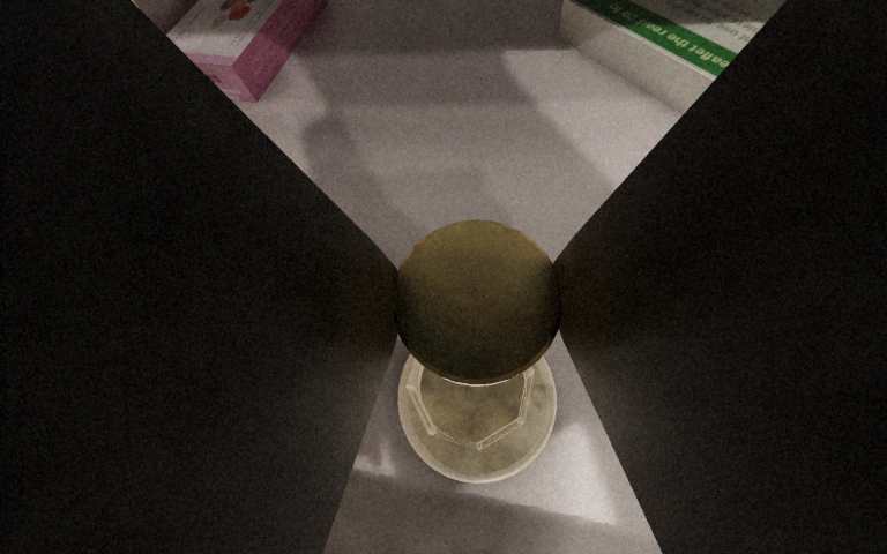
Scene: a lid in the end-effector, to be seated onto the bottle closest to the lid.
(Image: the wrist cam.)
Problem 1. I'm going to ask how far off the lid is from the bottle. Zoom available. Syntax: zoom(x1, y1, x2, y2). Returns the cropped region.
zoom(290, 120, 650, 480)
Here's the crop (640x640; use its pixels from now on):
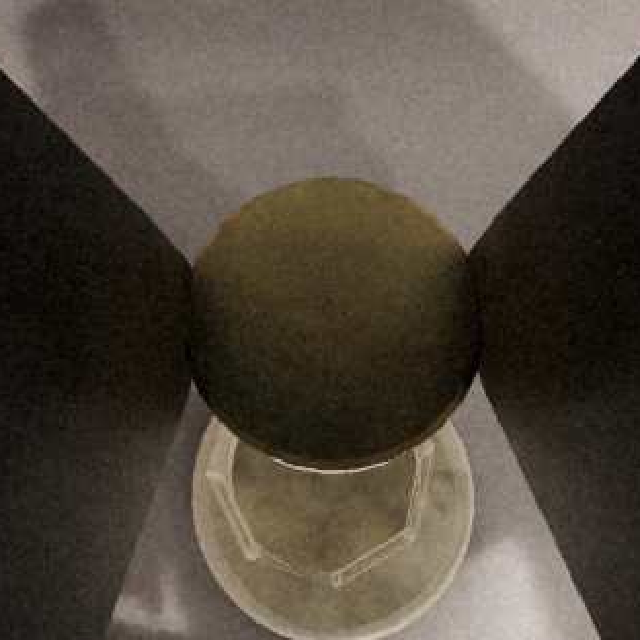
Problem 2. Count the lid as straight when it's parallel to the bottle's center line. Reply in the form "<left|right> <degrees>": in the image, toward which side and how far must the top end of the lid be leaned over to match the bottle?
left 2.8
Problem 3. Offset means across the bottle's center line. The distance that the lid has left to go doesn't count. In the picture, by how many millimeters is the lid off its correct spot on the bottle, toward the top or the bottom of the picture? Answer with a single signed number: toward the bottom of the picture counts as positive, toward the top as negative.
-15.5 mm
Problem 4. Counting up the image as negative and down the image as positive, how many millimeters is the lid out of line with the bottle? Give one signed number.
-15.5 mm
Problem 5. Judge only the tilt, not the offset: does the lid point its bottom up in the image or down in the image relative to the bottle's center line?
Up
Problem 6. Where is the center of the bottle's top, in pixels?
(319, 459)
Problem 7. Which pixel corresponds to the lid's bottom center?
(329, 330)
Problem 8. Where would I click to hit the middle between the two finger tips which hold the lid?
(321, 294)
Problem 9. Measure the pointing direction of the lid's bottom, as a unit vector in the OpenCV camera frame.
[0.08, 0.32, 0.94]
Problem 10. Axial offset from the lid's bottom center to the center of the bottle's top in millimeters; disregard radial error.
Hard to tell from nearly end-on: probably 3 to 14 mm. A side view would settle it.
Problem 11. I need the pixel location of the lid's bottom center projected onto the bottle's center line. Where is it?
(314, 447)
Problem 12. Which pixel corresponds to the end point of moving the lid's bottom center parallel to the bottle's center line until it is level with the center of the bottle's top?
(332, 351)
